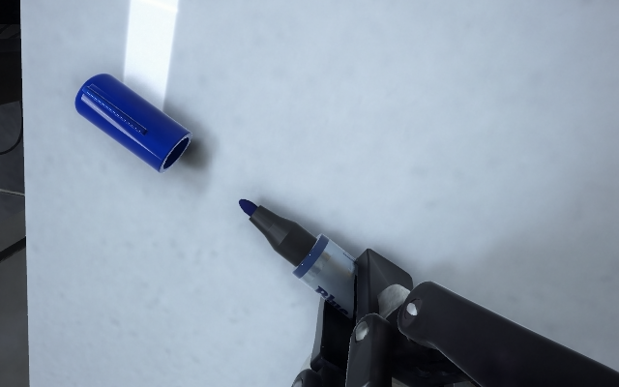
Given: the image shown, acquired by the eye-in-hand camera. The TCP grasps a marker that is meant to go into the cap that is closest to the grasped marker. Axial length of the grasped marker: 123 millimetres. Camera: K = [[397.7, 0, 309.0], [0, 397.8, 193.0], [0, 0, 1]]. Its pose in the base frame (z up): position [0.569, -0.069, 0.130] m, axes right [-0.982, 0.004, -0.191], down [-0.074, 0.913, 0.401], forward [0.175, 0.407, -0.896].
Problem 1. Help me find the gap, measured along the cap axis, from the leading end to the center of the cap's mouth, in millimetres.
26.8
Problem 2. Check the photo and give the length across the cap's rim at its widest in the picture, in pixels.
40
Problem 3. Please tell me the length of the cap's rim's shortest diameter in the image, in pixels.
9
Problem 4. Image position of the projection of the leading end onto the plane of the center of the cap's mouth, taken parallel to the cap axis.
[177, 155]
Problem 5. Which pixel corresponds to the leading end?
[239, 200]
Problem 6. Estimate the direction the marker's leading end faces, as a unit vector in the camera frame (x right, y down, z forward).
[-0.78, -0.62, -0.03]
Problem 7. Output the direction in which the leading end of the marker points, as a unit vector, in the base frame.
[0.81, -0.58, -0.08]
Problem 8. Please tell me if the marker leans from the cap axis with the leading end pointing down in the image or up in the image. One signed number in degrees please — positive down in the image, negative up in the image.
-2
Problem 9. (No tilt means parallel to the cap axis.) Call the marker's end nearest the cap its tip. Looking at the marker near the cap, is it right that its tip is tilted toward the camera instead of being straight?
No
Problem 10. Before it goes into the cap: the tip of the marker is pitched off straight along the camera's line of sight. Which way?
Away from the lens
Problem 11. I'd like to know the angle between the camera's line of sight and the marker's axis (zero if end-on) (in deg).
84
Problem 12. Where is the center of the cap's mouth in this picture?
[176, 153]
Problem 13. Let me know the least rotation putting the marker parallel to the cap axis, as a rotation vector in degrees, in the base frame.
[-3, -4, 0]
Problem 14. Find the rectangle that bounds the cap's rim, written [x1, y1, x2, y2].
[163, 137, 188, 168]
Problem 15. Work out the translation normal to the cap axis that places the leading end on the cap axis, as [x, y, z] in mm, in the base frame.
[-1.2, -1.7, 2.8]
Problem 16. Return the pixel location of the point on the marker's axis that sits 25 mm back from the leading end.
[293, 242]
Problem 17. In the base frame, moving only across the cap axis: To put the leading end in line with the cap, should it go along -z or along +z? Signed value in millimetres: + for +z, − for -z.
2.8
